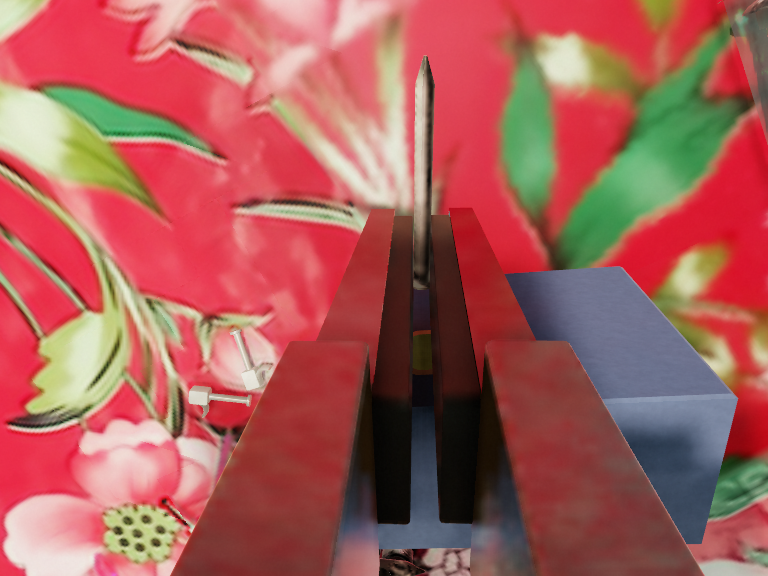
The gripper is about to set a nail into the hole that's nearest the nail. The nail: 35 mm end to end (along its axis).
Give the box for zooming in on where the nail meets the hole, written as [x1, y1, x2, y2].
[250, 50, 580, 380]
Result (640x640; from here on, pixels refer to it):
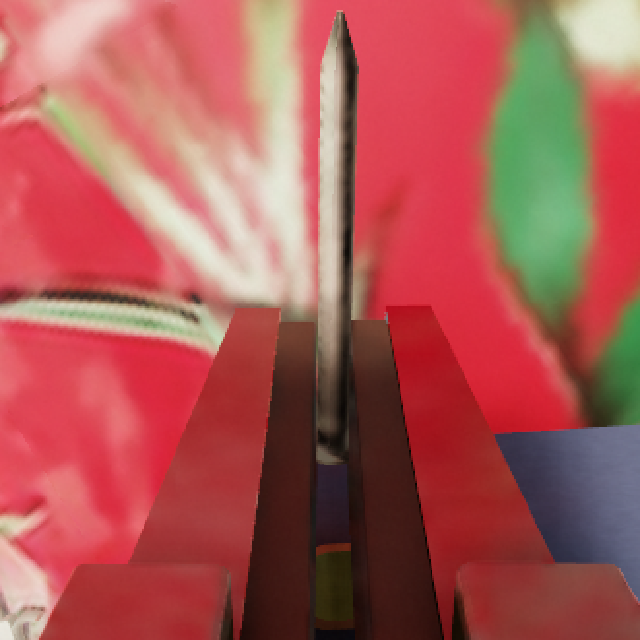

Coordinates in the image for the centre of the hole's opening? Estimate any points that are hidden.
(344, 583)

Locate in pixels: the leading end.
(332, 452)

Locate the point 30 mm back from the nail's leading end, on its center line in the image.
(339, 84)

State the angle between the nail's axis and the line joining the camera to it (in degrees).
58°

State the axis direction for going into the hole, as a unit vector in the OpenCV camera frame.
[0.10, 0.89, 0.44]

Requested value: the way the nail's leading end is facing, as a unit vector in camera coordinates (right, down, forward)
[0.02, 0.84, 0.54]

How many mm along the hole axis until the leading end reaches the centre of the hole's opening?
8 mm

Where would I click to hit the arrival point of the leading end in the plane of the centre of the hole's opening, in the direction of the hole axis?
(338, 532)

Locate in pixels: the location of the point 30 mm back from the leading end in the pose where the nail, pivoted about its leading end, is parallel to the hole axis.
(304, 78)

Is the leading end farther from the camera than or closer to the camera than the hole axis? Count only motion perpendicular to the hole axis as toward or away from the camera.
farther

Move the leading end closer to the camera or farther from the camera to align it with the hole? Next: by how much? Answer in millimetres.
closer, 8 mm

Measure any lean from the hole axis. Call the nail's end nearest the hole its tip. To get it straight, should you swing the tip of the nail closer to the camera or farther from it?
closer

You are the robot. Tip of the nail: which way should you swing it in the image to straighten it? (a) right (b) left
a
